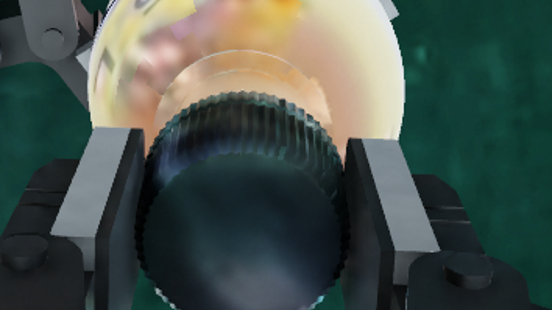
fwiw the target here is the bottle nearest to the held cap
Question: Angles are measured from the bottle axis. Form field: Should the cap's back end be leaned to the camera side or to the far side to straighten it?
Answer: The back end should be leaned 10° to the camera side.
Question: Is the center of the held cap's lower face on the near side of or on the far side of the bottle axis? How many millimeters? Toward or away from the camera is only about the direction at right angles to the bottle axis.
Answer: Far side, 0.3 mm
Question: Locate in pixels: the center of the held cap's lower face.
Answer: [243, 184]
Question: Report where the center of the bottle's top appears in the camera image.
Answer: [242, 168]
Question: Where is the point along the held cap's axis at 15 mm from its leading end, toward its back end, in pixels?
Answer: [242, 235]
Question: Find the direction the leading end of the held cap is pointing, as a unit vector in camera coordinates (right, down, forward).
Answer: [0.01, -0.28, 0.96]
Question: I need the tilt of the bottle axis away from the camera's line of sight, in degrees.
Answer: 17°
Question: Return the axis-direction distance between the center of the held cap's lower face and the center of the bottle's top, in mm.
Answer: 7.4 mm
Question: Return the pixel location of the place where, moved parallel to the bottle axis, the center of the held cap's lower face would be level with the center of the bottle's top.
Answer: [243, 169]
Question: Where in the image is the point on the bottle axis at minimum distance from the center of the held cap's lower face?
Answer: [241, 182]
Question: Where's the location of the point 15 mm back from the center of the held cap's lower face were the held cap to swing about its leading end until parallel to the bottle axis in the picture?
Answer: [242, 218]
